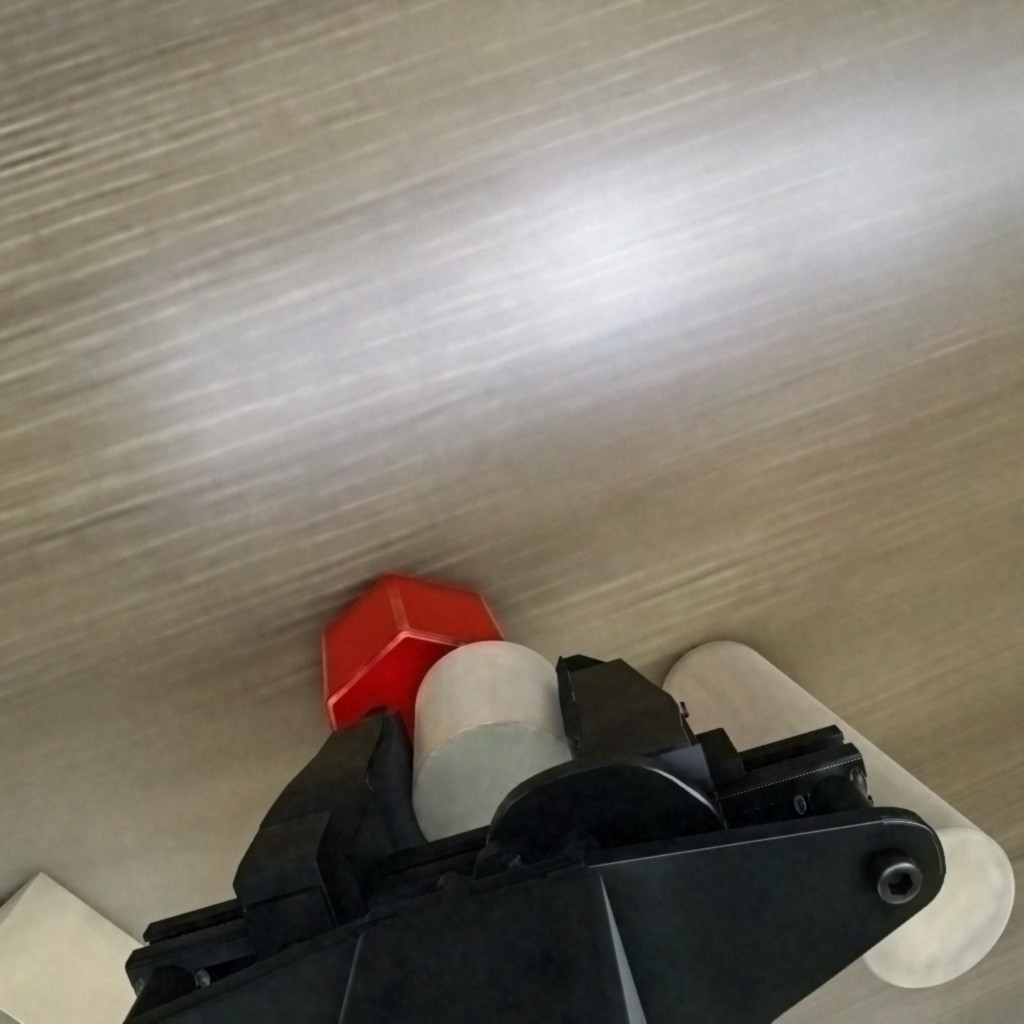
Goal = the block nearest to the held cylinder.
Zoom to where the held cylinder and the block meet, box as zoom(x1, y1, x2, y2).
zoom(290, 360, 890, 960)
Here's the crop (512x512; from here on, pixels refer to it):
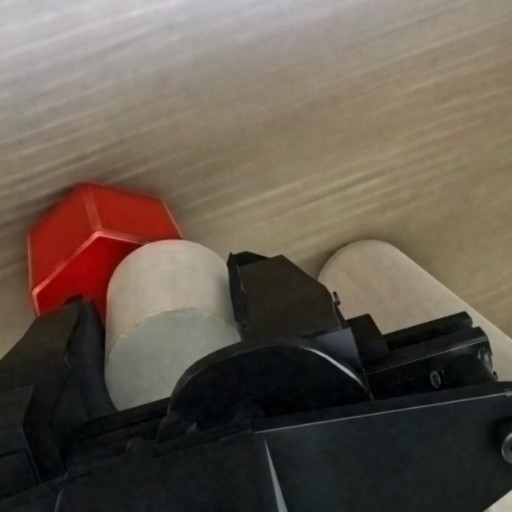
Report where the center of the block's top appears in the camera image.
(120, 313)
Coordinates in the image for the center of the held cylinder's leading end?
(172, 296)
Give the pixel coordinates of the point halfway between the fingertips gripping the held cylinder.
(176, 325)
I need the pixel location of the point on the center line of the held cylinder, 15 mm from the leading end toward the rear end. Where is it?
(175, 334)
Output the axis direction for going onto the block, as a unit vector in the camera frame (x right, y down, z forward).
[-0.19, -0.22, 0.96]
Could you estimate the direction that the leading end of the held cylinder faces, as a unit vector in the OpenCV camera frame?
[-0.07, -0.33, 0.94]
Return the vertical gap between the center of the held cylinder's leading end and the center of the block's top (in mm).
5
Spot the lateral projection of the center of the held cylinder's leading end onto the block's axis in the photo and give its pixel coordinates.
(123, 323)
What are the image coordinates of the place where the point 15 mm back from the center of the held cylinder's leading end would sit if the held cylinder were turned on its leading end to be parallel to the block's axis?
(184, 326)
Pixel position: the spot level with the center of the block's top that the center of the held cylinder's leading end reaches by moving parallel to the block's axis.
(168, 286)
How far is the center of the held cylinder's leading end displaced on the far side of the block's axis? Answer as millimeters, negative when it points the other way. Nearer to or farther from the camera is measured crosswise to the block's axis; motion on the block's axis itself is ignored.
-2
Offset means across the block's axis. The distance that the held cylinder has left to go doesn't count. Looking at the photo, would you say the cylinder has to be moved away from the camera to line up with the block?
Yes
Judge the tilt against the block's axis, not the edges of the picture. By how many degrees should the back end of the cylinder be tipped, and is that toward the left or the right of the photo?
8.6°, toward the right.
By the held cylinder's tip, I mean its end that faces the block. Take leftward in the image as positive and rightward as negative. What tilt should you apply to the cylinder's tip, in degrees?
8.6°
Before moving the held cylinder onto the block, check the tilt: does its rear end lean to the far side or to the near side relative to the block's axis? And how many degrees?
4.5 deg to the far side
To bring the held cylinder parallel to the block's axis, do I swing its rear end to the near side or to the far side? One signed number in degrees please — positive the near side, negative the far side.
4.5
